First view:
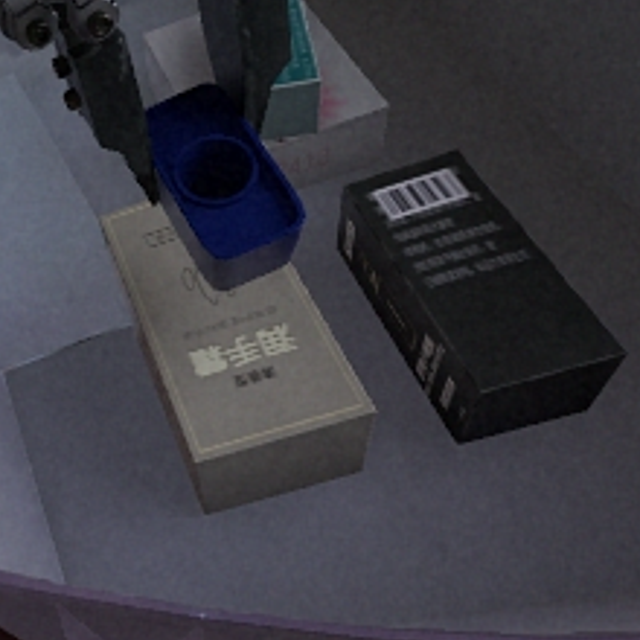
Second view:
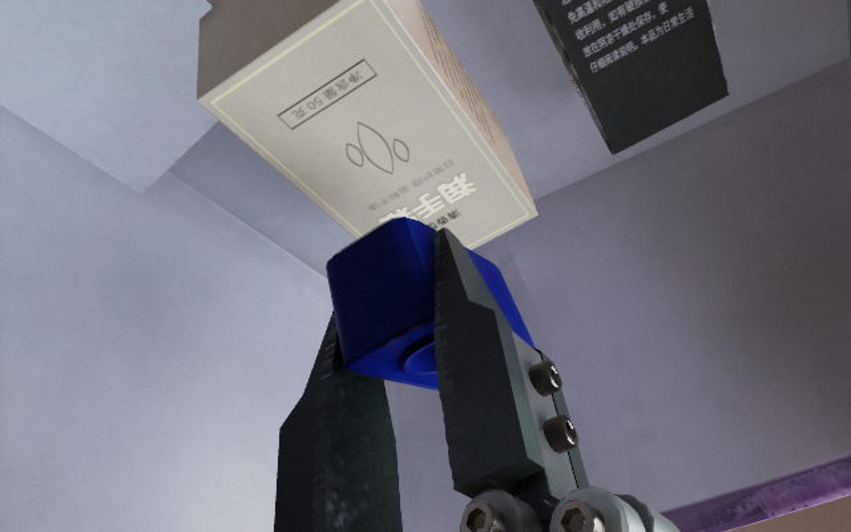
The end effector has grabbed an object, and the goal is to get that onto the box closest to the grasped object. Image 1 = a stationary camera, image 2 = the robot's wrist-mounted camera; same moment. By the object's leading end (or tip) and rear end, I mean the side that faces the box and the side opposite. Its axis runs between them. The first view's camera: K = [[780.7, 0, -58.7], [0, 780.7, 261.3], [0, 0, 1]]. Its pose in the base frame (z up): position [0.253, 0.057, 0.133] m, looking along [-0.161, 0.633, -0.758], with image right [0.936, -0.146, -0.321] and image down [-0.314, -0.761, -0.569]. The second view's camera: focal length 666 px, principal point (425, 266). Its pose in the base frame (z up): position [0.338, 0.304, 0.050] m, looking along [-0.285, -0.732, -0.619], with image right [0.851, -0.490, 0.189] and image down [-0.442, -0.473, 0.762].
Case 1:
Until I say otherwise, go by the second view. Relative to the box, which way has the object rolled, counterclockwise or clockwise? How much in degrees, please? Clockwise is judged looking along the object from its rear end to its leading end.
counterclockwise, 7°
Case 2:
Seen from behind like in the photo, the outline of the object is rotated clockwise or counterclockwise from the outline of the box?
counterclockwise
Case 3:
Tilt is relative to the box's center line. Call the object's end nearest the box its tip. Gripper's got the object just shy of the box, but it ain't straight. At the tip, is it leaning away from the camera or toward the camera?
Toward
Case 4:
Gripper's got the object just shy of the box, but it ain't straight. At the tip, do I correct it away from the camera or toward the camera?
Away
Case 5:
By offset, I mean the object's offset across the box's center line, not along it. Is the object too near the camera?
Yes
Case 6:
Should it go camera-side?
No.
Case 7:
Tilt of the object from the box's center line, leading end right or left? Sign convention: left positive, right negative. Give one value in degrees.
4
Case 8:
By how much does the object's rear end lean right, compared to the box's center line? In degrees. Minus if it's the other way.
4
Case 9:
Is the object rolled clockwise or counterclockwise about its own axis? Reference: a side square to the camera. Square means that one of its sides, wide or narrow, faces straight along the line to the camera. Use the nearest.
counterclockwise
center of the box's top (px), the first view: (218, 298)
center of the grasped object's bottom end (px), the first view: (213, 211)
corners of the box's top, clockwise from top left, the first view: (98, 214), (239, 168), (376, 410), (192, 461)
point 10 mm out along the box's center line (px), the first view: (216, 281)
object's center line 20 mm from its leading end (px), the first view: (214, 175)
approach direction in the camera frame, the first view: [0.32, 0.57, 0.76]
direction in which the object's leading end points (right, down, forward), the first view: [0.28, 0.41, 0.87]
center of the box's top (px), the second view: (393, 167)
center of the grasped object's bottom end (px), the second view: (418, 263)
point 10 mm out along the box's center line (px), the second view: (399, 192)
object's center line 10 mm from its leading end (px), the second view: (430, 301)
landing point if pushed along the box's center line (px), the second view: (392, 155)
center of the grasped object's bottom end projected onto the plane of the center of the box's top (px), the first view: (220, 287)
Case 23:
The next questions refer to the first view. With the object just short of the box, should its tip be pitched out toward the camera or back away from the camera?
Out toward the camera
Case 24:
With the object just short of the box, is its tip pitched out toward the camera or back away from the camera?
Back away from the camera
